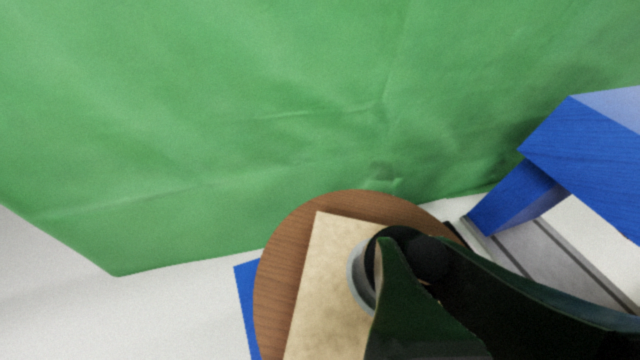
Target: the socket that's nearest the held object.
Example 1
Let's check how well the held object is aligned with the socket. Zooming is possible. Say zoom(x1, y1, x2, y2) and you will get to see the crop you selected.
zoom(300, 160, 500, 360)
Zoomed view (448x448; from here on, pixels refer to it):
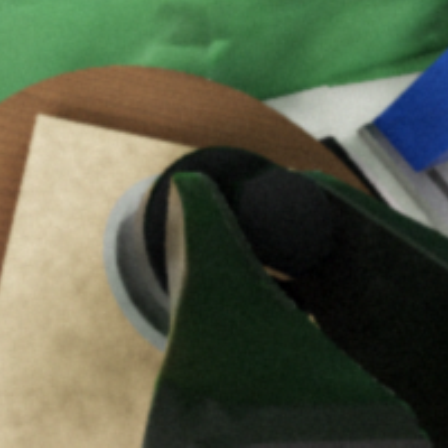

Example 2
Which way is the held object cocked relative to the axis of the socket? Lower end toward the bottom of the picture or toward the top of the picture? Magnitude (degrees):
15 deg up

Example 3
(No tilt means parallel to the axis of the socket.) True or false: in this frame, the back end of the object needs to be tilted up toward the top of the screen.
True

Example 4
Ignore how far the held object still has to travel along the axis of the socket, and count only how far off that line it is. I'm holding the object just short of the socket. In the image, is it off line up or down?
up

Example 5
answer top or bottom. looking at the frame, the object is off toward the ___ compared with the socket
top

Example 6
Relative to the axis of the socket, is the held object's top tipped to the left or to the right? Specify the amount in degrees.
5 deg left

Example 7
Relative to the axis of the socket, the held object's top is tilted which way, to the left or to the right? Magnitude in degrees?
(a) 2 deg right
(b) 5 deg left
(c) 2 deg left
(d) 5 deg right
b

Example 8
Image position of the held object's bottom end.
[215, 242]

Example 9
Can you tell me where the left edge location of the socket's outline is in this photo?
[115, 256]

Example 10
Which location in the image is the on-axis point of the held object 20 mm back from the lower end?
[242, 233]

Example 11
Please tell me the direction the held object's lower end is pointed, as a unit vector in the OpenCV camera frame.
[-0.02, 0.44, 0.90]

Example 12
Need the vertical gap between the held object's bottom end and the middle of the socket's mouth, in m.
0.007

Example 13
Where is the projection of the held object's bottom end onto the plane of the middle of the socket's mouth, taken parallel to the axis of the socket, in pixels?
[206, 252]
